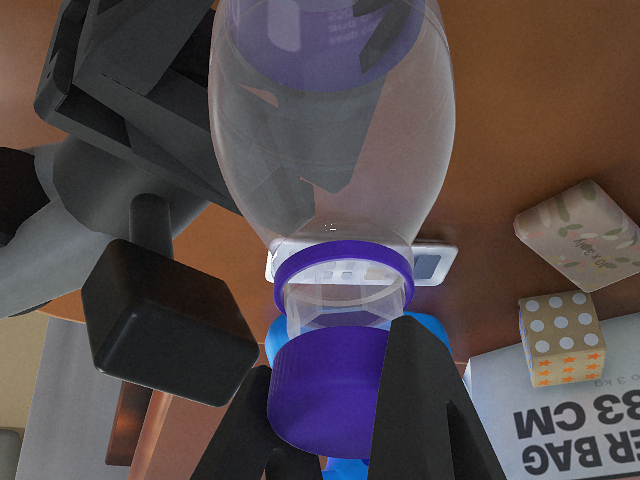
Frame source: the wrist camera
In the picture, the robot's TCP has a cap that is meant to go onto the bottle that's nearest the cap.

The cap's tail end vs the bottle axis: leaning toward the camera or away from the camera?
Toward

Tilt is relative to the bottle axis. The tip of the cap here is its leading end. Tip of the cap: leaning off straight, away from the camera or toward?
Away

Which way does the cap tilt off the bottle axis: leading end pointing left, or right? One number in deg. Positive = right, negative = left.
4

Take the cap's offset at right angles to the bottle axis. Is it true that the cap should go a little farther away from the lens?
Yes

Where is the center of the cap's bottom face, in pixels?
(352, 369)

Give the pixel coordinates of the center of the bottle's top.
(347, 338)

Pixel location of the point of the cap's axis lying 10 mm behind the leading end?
(351, 419)

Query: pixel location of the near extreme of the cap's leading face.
(349, 324)

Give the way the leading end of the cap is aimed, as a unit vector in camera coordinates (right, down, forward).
[0.04, -0.75, 0.66]

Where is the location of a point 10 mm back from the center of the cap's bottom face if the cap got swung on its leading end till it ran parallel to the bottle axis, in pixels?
(355, 421)

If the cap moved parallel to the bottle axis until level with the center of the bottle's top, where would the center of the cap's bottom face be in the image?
(349, 327)
